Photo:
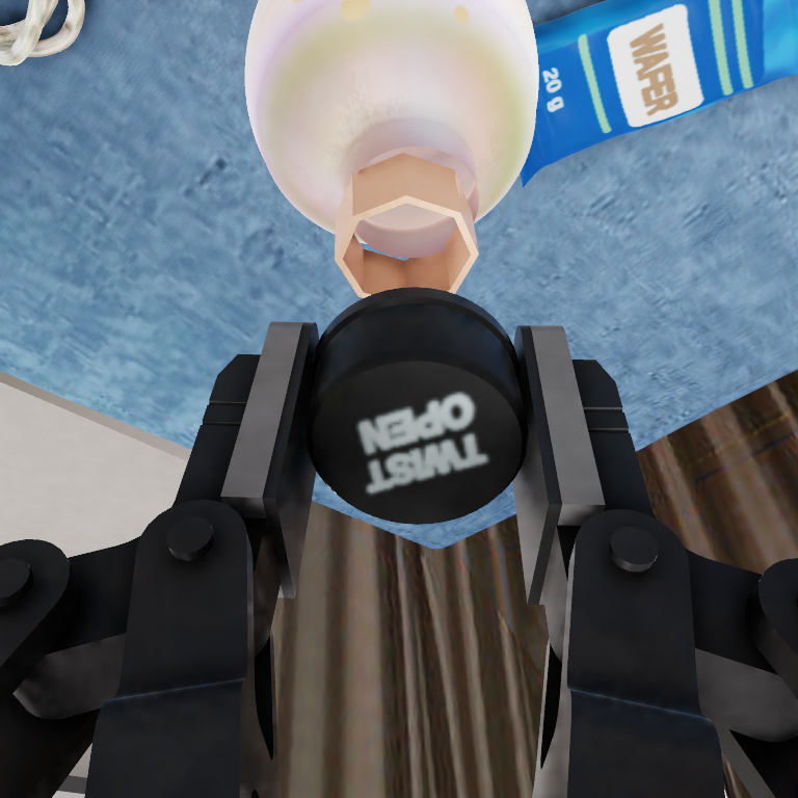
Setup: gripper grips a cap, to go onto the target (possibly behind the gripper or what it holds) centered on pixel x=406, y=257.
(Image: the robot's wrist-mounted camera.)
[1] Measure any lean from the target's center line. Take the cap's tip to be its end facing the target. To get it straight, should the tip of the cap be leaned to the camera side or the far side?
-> Lean it 16° to the camera side.
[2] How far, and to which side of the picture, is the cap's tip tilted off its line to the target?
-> 3° to the right
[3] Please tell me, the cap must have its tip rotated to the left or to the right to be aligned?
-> To the left.
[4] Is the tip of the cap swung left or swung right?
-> It's swung right.
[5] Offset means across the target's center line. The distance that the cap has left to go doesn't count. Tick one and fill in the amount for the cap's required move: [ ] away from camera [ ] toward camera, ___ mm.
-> Away from camera, 2.9 mm
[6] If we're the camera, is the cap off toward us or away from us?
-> toward us
